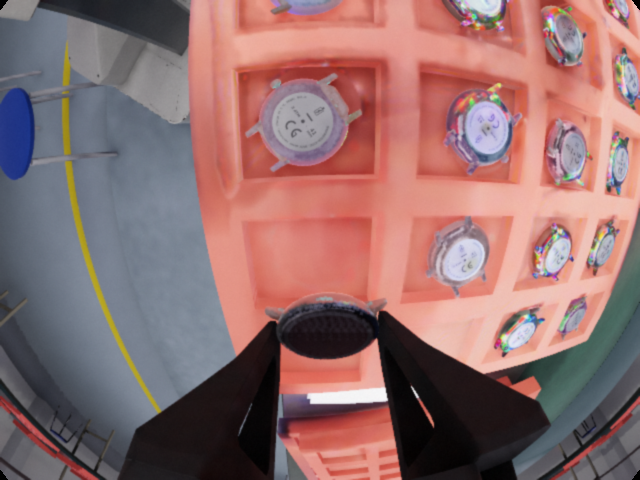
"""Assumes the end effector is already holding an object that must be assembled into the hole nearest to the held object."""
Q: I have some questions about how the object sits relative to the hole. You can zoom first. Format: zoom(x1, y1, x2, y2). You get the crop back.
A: zoom(200, 100, 490, 390)
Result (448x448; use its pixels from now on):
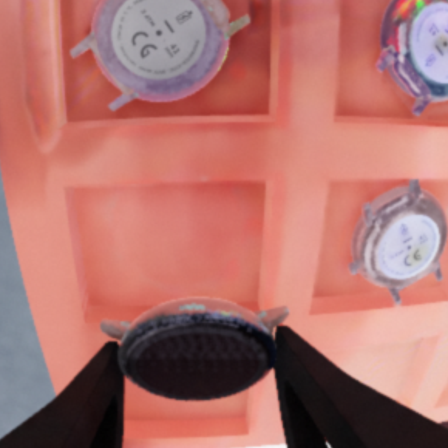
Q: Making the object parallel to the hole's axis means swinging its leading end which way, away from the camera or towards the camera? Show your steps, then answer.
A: Leading end at (196, 335)
10 mm back along its center line: (197, 365)
If it were straight, that would be at (197, 359)
The difference has a component of 6.3 px away from the camera
At about 2.67 px/mm, that's 6.3 / 2.67 = 2.4 mm
Its tail end leans asin(2.4 / 10) = 14° that way, so its leading end points towards the camera
Final answer: Away
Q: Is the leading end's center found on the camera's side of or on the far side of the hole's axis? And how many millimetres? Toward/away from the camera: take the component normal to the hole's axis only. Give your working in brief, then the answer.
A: Leading end at (196, 335), hole at (170, 258)
Gap along the axis ≈ 33.1 mm
Pushed straight in, it lands at (193, 275)
Its miss has a component of 16.5 px away from the camera
Scale that way ≈ 2.49 px/mm
Offset = 16.5 / 2.49 = 6.6 mm
Final answer: Far side, 6.6 mm
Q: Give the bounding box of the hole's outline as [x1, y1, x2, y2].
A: [62, 179, 274, 323]
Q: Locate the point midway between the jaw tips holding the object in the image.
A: (196, 351)
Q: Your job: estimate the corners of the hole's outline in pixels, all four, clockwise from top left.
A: (62, 185), (274, 179), (264, 319), (84, 323)
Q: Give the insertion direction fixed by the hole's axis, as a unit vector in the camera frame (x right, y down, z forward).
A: [-0.01, -0.40, 0.92]
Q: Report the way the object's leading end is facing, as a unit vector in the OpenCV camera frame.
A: [-0.01, -0.60, 0.80]
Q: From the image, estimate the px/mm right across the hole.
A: 2.9
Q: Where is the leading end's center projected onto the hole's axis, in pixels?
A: (167, 317)
